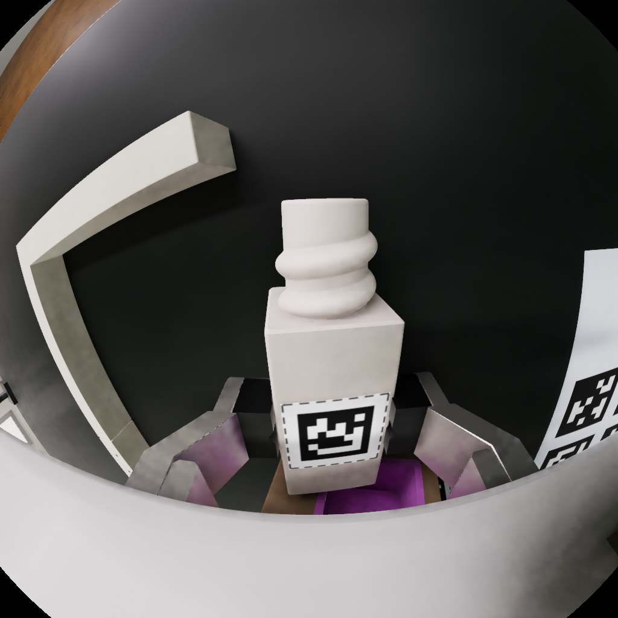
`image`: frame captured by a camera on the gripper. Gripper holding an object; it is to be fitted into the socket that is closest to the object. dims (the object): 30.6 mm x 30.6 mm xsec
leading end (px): (326, 458)
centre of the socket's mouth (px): (372, 496)
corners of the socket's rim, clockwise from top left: (333, 457), (414, 464), (418, 538), (318, 530)
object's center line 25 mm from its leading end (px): (327, 412)
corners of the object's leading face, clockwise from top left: (284, 434), (356, 426), (375, 484), (288, 495)
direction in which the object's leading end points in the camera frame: [0.03, 0.93, 0.37]
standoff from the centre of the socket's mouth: 4.3 mm
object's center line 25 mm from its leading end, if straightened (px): (332, 412)
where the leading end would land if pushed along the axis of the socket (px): (325, 465)
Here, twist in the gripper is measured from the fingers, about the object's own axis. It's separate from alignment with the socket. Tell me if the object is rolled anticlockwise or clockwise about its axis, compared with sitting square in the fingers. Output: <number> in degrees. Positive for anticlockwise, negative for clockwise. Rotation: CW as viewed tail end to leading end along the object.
7
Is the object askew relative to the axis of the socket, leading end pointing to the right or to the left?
right
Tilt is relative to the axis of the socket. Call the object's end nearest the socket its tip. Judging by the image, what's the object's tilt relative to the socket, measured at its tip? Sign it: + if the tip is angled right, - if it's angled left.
4°
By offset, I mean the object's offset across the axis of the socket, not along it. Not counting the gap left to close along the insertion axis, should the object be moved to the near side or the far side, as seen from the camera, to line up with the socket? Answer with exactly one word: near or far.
near
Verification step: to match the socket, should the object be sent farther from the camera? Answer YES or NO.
NO
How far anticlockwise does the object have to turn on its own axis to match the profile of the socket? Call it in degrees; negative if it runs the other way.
-17
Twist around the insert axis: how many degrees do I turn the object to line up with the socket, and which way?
17°, clockwise
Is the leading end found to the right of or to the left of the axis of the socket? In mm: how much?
left, 19.9 mm
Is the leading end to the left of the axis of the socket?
yes
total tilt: 4 deg
